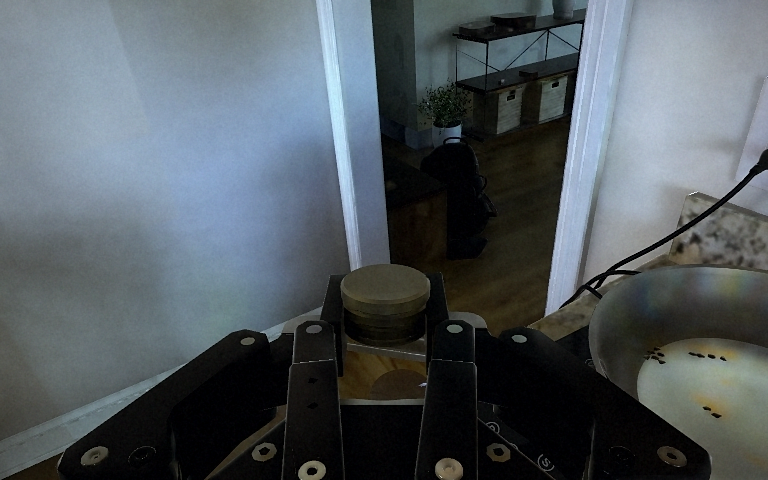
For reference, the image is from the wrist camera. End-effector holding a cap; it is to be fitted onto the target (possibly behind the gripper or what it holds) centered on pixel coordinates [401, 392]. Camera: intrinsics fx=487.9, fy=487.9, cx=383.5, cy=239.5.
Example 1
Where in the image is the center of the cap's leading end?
(385,323)
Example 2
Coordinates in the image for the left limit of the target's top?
(369,395)
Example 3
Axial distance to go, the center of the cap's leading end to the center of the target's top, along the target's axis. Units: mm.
36.1 mm
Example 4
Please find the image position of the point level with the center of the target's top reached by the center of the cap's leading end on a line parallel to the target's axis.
(391,392)
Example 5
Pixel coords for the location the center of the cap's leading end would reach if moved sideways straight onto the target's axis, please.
(396,323)
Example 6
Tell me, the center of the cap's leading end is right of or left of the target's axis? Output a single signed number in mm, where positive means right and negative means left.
-3.8
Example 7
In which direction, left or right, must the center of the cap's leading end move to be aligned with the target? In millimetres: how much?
right, 3.8 mm
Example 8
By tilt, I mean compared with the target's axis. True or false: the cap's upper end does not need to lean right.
true
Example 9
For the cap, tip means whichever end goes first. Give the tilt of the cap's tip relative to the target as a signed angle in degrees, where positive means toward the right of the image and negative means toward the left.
-4°
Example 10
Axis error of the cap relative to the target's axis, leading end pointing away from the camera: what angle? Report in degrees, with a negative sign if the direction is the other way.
-11
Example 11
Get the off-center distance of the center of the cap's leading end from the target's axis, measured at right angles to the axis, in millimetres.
3.8 mm
